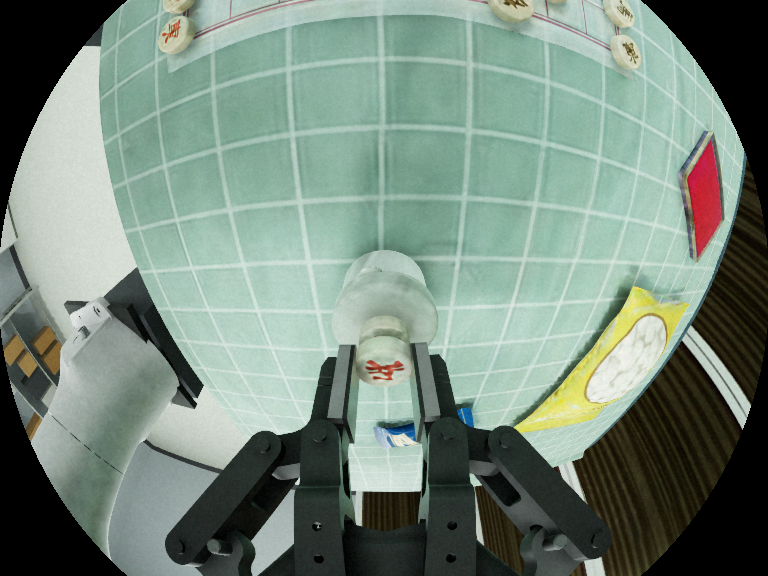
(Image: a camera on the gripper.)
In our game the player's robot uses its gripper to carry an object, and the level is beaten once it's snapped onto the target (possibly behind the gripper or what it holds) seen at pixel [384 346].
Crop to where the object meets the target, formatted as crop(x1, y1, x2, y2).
crop(320, 280, 420, 380)
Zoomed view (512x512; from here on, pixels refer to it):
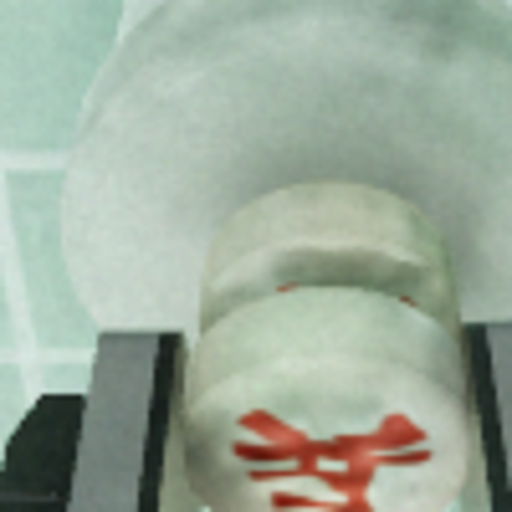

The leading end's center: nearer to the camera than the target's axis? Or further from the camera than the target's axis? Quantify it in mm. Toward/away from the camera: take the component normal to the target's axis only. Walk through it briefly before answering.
Leading end at (325, 380), target at (329, 342)
Gap along the axis ≈ 9.0 mm
Pushed straight on, it lands at (324, 308)
Its miss has a component of 33.7 px nearer to the camera
Scale that way ≈ 7.54 px/mm
Offset = 33.7 / 7.54 = 4.5 mm
Final answer: 4.5 mm nearer

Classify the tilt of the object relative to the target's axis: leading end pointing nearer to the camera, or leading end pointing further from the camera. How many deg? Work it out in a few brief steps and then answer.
If it were straight, the object would be seen about 47° from end-on
It's seen about 48° from end-on
Its tail end leans 48 - 47 = 1° further from the camera, so its leading end points nearer to the camera
Final answer: 1° nearer
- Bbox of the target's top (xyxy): [201, 246, 461, 427]
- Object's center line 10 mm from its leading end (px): (326, 469)
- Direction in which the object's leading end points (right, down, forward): [-0.01, -0.56, 0.83]
